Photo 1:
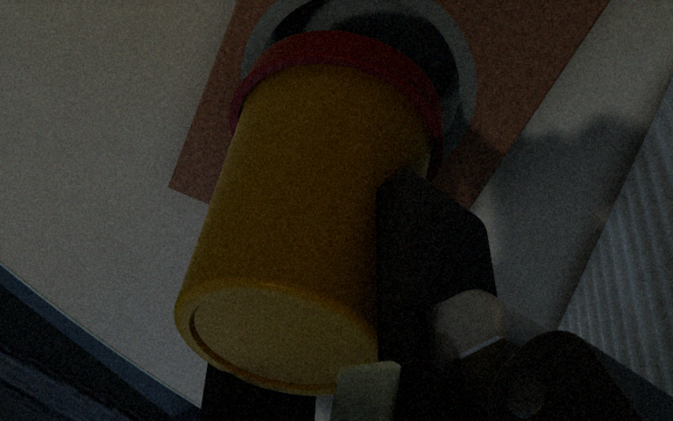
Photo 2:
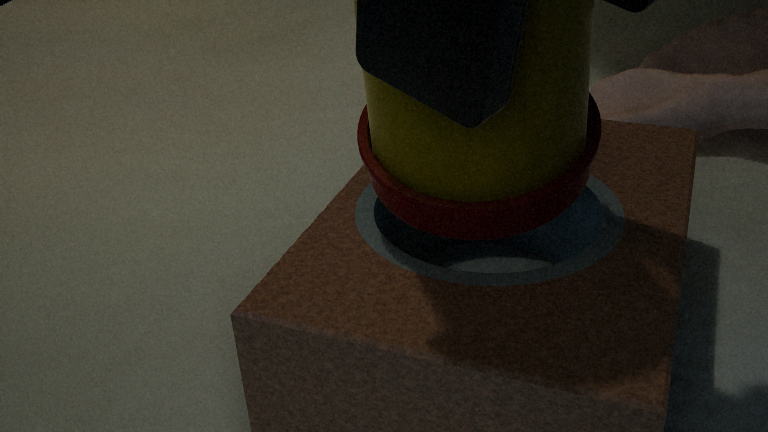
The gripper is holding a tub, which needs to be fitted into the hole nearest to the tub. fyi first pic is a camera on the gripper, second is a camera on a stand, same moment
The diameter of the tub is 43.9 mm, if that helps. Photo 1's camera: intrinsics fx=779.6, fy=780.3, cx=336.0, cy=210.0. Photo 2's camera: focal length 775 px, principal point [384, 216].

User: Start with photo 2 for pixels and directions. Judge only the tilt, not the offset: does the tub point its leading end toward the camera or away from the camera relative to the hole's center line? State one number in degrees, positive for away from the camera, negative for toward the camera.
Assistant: 17

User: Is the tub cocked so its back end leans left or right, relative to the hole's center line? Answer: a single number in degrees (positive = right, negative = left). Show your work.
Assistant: Leading end at [478, 159]
10 mm back along its center line: [476, 119]
If it were straight, that would be at [479, 110]
The difference has a component of 2.3 px left
At about 5.51 px/mm, that's 2.3 / 5.51 = 0.4 mm
Its back end leans asin(0.4 / 10) = 2° that way, so its leading end points right
So: -2

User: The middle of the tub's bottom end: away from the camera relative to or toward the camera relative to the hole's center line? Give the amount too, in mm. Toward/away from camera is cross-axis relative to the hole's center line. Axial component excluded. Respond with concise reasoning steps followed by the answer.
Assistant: Photo 2: leading end at [478, 159], hole at [487, 207]
Photo 1: leading end at [343, 109], hole at [356, 91]
Let g be the gap along the axis, d the offset away from photo 2's camera, and s the offset to the right in photo 2
s ≈ -2.0 mm
In photo 2 it looks 9.1 mm out along the axis: 0.86 g + 0.5 d = 9.1
In photo 1 it looks 4.3 mm out along the axis: 0.44 g - 0.9 d - 0.02 s = 4.3
Solving: g = 10.4 mm, d = 0.3 mm
So: Away, 0.3 mm

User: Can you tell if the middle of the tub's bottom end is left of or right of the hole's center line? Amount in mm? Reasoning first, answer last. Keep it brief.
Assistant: Leading end at [478, 159], hole at [487, 207]
Gap along the axis ≈ 10.4 mm
Pushed straight in, it lands at [476, 206]
Its miss has a component of 10.2 px left
Scale that way ≈ 5.11 px/mm
Offset = 10.2 / 5.11 = 2.0 mm
So: Left, 2.0 mm

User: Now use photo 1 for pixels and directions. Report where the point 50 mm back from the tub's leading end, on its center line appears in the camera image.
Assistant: [287, 310]

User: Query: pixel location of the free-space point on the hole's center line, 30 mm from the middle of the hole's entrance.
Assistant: [342, 160]

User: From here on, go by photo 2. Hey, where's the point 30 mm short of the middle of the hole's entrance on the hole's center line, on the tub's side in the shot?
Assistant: [491, 61]

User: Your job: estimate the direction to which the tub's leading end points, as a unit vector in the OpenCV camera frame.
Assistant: [0.11, 0.67, 0.73]

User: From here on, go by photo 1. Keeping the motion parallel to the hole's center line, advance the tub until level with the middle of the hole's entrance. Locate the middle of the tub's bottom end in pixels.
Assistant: [348, 88]

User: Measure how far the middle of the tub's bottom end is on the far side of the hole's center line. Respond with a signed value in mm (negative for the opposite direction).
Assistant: -0.3
